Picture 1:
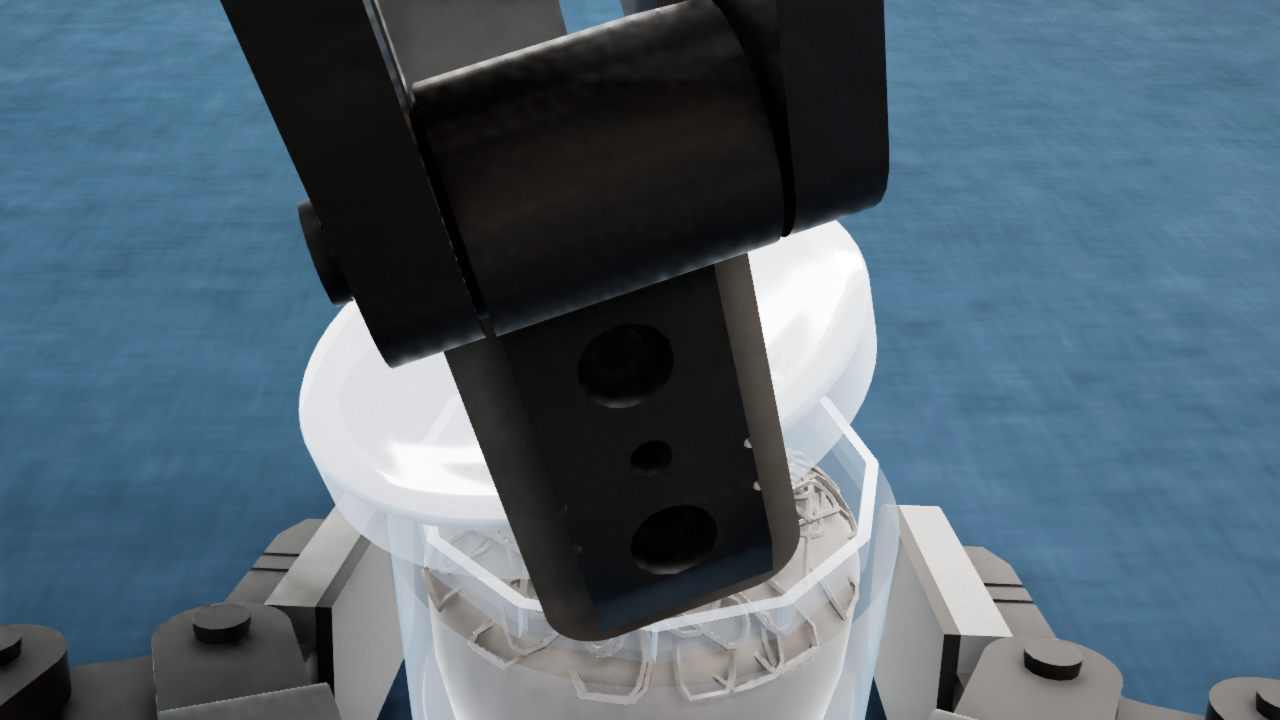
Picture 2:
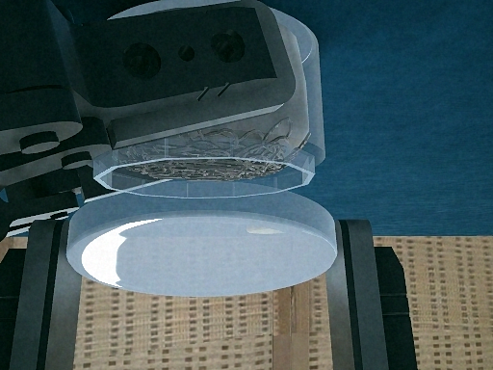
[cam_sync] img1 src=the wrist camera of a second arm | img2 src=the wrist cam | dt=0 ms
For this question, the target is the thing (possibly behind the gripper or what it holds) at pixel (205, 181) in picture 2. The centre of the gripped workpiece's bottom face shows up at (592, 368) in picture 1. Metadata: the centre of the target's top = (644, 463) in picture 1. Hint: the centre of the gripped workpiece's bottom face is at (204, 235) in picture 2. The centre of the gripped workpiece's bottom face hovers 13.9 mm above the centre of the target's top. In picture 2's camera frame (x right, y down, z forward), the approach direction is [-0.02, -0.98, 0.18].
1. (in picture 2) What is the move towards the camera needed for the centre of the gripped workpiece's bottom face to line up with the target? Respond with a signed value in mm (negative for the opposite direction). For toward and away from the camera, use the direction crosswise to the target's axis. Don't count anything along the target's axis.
-6.2
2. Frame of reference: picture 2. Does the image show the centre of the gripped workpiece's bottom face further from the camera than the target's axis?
no
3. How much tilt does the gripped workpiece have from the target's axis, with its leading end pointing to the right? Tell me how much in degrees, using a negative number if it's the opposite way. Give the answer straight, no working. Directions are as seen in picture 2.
1
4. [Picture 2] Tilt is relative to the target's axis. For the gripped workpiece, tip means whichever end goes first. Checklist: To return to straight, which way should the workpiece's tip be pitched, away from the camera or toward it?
The tip should be pitched 14° toward the camera.
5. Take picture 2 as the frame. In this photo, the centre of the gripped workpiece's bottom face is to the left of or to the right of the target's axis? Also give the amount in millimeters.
left, 0.5 mm
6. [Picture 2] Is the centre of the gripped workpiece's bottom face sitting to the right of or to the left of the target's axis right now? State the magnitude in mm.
left, 0.5 mm
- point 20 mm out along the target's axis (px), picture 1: (649, 311)
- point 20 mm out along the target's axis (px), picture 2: (206, 263)
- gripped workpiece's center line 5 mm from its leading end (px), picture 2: (204, 256)
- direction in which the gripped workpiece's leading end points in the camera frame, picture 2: [-0.03, -0.91, 0.42]
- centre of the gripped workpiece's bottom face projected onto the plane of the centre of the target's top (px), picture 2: (203, 176)
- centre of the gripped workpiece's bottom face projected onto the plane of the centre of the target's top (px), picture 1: (592, 473)
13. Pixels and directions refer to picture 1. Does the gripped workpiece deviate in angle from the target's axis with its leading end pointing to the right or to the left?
right
